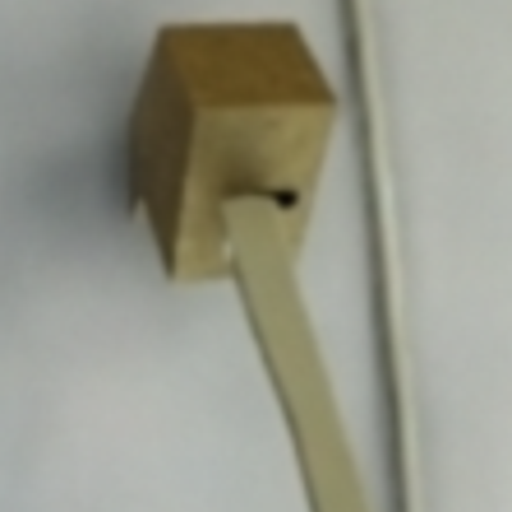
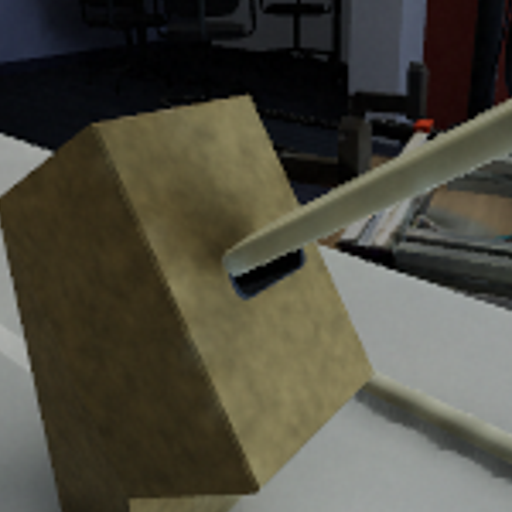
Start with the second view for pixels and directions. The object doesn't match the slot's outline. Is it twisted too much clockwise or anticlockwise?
anticlockwise
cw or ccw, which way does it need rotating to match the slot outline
cw
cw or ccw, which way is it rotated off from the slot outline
ccw
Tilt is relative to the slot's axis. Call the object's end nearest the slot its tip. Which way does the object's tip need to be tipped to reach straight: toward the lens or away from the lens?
Toward the lens, by 7°.
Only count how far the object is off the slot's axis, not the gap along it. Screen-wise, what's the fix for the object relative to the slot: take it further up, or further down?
Take it further down on the screen.
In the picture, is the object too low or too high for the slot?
It's too high in the picture.
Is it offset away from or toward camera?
Toward
